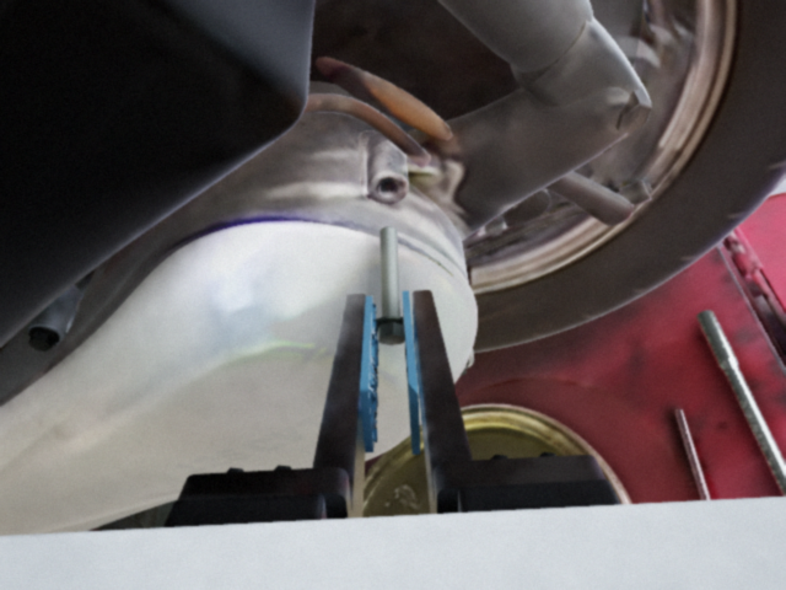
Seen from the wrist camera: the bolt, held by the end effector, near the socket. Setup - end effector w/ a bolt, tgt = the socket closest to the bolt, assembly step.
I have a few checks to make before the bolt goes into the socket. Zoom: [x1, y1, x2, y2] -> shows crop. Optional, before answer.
[300, 150, 490, 340]
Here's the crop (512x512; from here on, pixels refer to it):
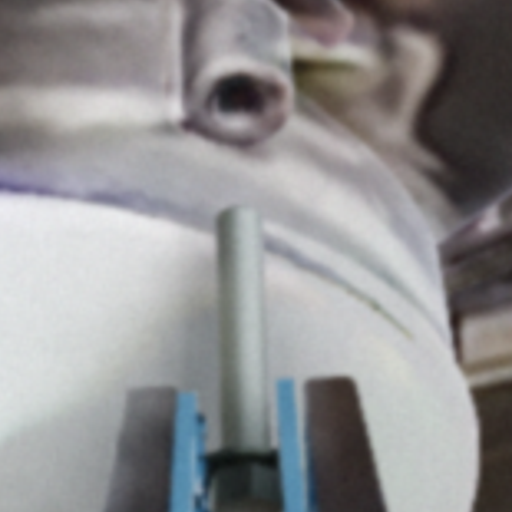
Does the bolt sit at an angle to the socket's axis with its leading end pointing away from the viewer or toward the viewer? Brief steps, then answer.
If it were straight, the bolt would be seen about 43° from end-on
It's seen about 59° from end-on
Its tail end leans 59 - 43 = 16° away from the viewer, so its leading end points toward the viewer
Answer: Toward
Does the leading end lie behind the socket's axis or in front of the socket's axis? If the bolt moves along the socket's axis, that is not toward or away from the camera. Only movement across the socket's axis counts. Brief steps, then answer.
Leading end at [239, 215], socket at [237, 105]
Gap along the axis ≈ 17.9 mm
Pushed straight in, it lands at [236, 124]
Its miss has a component of 18.5 px away from the viewer
Scale that way ≈ 5.94 px/mm
Offset = 18.5 / 5.94 = 3.1 mm
Answer: Behind
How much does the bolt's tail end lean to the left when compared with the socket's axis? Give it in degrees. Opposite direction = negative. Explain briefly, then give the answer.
Leading end at [239, 215]
30 mm back along its center line: [245, 434]
If it were straight, that would be at [244, 395]
The difference has a component of 0.3 px to the right
At about 8.62 px/mm, that's 0.3 / 8.62 = 0.0 mm
Its tail end leans asin(0.0 / 30) = 0° that way
Answer: 0
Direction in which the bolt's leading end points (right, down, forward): [-0.03, -0.91, 0.42]
